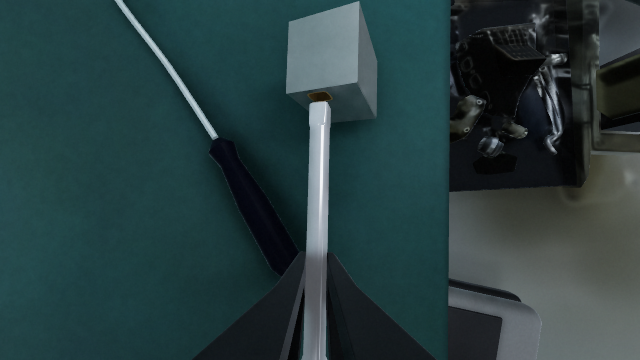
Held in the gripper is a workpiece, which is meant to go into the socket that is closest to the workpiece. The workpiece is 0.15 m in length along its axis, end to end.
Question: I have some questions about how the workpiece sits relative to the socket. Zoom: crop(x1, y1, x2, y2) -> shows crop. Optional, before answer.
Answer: crop(240, 30, 380, 170)
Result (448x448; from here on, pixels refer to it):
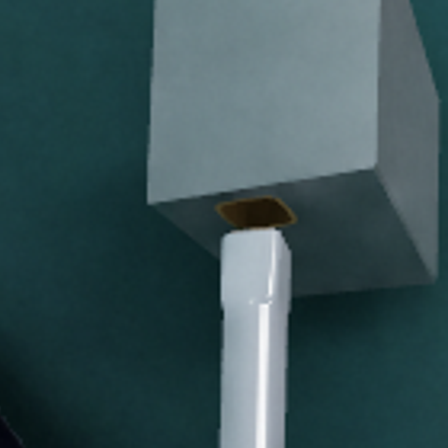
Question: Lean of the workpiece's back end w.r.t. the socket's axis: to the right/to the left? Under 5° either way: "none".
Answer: none
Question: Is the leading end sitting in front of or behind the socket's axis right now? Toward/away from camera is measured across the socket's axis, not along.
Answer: In front
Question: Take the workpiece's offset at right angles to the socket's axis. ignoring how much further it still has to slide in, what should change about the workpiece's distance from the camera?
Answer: make it farther
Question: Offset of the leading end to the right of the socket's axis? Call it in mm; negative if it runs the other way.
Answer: 0.2
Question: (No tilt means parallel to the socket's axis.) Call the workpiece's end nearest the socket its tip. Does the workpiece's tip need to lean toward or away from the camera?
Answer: It needs to lean toward the camera.
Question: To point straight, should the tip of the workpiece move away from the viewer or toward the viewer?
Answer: toward
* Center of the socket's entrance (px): (256,214)
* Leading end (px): (257,239)
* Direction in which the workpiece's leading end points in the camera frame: [0.02, -0.99, 0.13]
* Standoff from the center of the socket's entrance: 7.6 mm
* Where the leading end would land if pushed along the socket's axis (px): (258,193)
